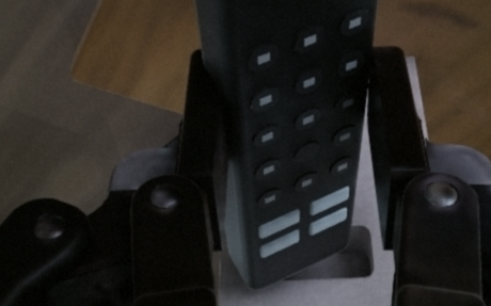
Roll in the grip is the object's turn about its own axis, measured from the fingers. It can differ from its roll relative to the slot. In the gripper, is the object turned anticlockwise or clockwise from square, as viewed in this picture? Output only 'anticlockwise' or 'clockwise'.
anticlockwise
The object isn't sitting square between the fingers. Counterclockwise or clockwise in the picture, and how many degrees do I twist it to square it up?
Clockwise, 28°
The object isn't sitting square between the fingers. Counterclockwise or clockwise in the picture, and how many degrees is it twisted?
Counterclockwise, 28°
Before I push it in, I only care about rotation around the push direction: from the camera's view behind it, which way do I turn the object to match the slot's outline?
Clockwise
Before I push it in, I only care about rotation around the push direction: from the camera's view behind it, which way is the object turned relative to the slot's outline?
Counterclockwise
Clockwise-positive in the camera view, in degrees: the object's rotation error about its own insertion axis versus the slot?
-27°
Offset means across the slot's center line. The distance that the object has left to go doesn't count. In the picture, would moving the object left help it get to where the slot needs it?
No
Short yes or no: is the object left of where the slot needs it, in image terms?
Yes
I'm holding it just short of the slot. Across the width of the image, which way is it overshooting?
To the left.
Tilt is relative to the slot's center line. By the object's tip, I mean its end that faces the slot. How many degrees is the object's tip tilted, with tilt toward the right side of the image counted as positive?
-4°
